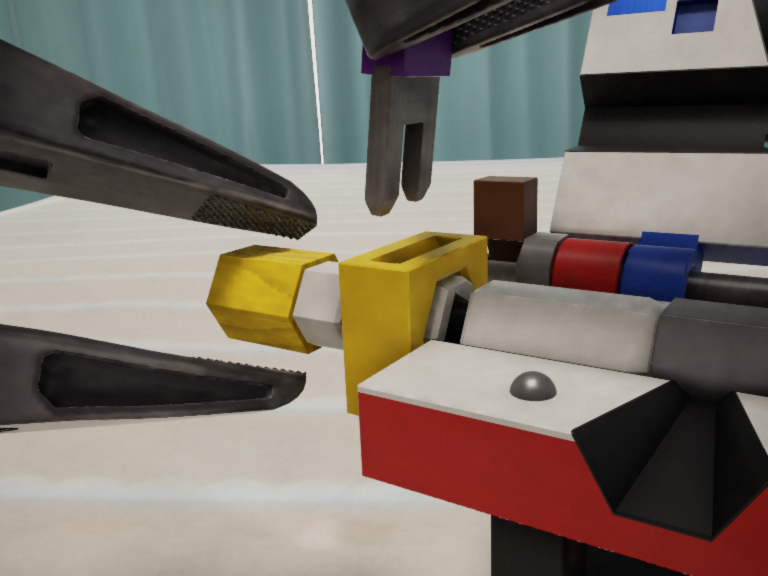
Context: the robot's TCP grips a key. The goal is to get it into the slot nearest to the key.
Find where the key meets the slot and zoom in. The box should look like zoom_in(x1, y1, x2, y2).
zoom_in(230, 0, 570, 340)
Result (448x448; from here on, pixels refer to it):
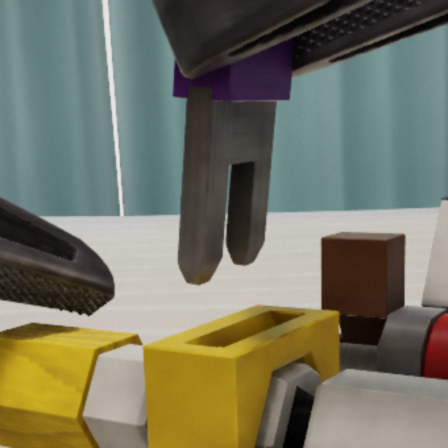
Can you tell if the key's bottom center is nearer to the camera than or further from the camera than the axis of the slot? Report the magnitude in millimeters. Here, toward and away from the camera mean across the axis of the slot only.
Further, 2.3 mm
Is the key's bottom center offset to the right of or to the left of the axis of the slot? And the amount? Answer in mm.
Left, 3.6 mm
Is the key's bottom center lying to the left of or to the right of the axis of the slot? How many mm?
Left, 3.6 mm
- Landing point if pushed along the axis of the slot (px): [224, 324]
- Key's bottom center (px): [222, 272]
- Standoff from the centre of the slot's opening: 7.9 mm
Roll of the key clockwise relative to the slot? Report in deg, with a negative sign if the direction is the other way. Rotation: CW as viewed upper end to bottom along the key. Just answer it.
-9
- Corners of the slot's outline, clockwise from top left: [183, 343], [270, 310], [306, 313], [222, 347]
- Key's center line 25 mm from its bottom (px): [235, 96]
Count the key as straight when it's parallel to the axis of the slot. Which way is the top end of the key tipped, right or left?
It's tipped right.
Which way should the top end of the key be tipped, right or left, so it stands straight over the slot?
It should be tipped left.
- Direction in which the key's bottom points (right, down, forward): [-0.06, 0.95, 0.31]
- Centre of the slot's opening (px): [248, 327]
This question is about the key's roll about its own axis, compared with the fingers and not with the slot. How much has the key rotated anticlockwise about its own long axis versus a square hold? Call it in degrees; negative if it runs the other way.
6
